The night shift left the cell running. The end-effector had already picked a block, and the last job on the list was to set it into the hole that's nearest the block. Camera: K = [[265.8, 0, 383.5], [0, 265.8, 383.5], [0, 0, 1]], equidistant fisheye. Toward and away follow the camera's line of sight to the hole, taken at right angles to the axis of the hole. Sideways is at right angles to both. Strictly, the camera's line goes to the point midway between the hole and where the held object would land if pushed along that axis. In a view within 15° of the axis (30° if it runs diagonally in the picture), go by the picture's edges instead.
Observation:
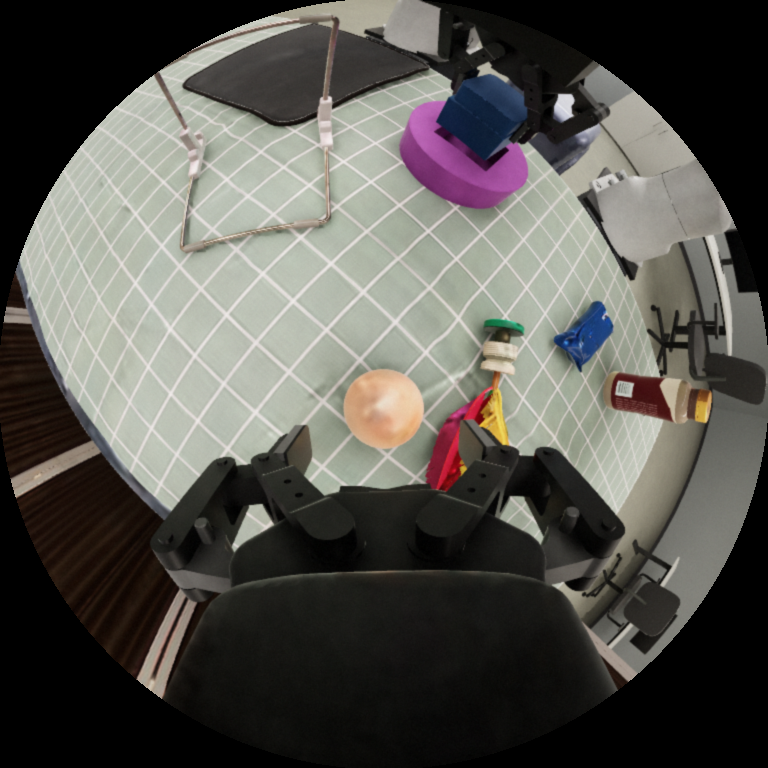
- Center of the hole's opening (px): [474, 140]
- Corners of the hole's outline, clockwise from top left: [433, 131], [463, 114], [509, 150], [485, 171]
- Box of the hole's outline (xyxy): [433, 114, 509, 171]
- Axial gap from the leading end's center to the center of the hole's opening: 12.3 mm
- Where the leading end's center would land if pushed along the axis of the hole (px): [471, 137]
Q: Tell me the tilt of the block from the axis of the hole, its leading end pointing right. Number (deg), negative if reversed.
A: 1
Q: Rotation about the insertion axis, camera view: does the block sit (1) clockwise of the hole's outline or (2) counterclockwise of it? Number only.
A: 1
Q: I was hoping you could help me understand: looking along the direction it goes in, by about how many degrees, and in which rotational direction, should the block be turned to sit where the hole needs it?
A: 4° counterclockwise
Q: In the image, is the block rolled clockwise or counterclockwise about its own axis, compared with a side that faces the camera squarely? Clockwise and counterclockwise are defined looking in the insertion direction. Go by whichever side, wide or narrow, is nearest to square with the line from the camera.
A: Clockwise
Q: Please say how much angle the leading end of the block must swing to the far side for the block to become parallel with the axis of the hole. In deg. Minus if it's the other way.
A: -4
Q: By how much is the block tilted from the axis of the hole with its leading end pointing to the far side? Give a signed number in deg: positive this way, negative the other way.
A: 4
